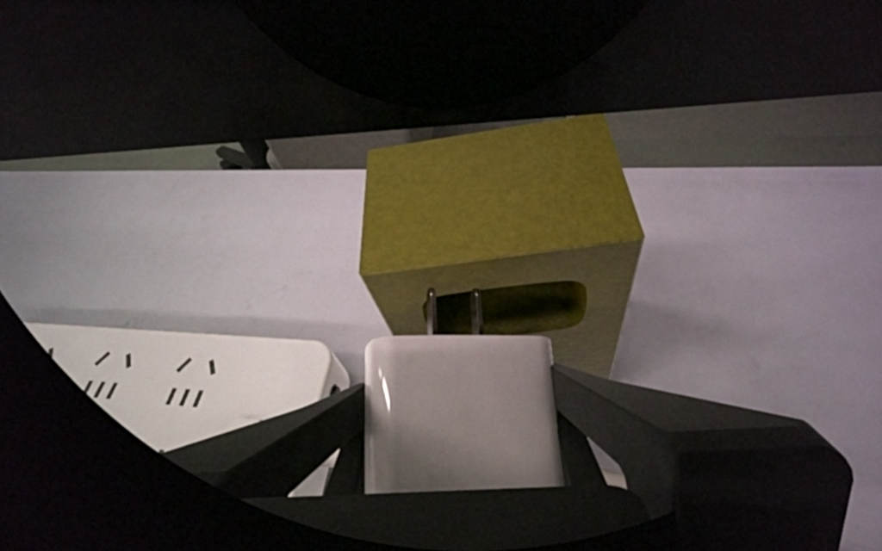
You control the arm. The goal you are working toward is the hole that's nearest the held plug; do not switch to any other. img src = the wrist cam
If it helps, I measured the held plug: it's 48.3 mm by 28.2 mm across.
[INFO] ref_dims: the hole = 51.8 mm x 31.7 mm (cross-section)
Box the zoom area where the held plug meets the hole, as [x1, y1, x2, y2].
[90, 11, 630, 551]
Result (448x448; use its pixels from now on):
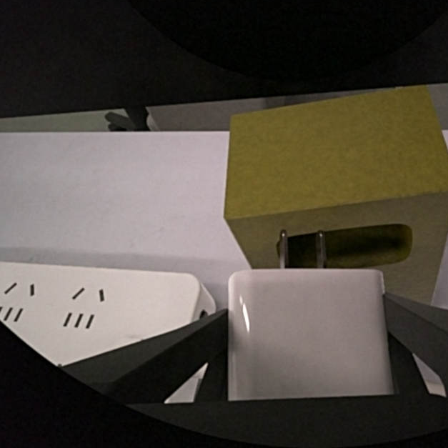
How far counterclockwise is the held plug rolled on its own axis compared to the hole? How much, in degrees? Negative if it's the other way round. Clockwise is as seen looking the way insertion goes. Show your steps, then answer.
Across its leading end, its midline runs from x=280, y=229 to x=321, y=230
Matched to the hole, that would run from x=280, y=232 to x=322, y=228
So it's rolled about 21° clockwise
Answer: -21
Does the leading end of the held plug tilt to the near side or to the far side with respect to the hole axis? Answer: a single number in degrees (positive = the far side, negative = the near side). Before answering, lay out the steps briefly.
If it were straight, the held plug would be seen about 57° from end-on
It's seen about 73° from end-on
Its tail end leans 73 - 57 = 16° to the far side, so its leading end points to the near side
Answer: -16
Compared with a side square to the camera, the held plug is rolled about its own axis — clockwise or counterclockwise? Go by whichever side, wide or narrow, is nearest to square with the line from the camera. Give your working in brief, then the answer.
Across its leading end, its midline runs from x=280, y=229 to x=321, y=230
Square to the camera, that would run from x=280, y=231 to x=322, y=229
So it's rolled about 14° clockwise
Answer: Clockwise
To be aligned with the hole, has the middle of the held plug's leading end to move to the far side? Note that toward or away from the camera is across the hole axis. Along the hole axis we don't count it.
Yes
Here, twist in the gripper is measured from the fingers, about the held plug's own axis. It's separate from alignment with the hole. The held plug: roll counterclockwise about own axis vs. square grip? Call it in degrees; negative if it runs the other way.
-16
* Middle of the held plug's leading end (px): x=301, y=230
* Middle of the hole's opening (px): x=344, y=250
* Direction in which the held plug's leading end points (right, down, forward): [-0.04, -0.95, 0.31]
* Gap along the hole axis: 4.8 mm
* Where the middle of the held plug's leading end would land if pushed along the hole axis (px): x=300, y=218
